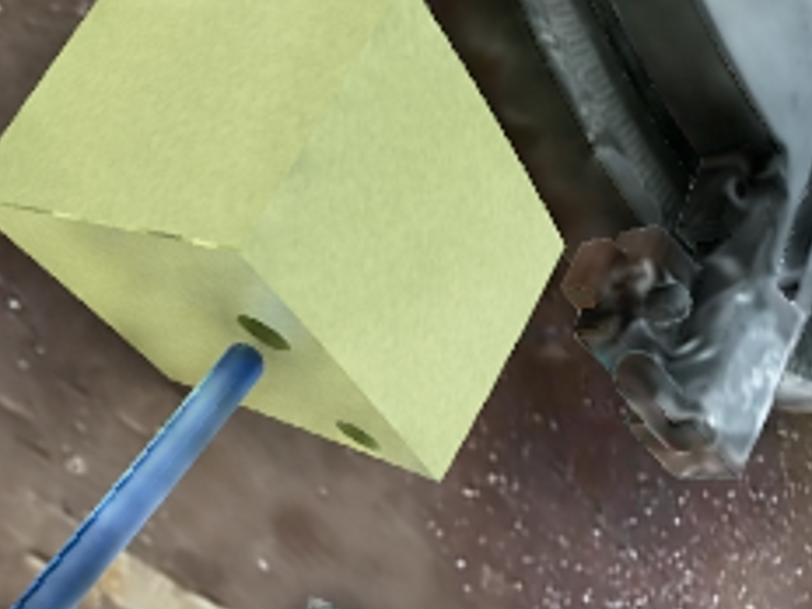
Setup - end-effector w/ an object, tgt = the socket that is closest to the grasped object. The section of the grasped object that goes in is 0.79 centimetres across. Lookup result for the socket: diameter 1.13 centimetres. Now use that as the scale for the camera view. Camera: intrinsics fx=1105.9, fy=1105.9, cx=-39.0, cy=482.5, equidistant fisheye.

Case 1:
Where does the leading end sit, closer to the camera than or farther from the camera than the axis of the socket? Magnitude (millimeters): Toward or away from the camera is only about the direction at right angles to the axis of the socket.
Can't tell exactly from this view: somewhere between 2.0 mm closer and 9.0 mm farther. A closer look or another angle would help.
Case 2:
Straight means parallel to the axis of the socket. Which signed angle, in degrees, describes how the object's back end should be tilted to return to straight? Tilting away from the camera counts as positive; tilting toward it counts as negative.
+19.6°
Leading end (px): (250, 355)
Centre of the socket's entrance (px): (263, 333)
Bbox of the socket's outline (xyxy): [236, 315, 290, 351]
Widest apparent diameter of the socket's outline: 62 px
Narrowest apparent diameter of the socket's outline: 17 px
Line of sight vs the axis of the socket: 74.4°
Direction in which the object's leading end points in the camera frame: [0.64, -0.70, 0.32]
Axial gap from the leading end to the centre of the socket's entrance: 3.2 mm
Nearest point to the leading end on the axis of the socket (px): (254, 347)
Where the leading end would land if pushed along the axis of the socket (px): (258, 341)
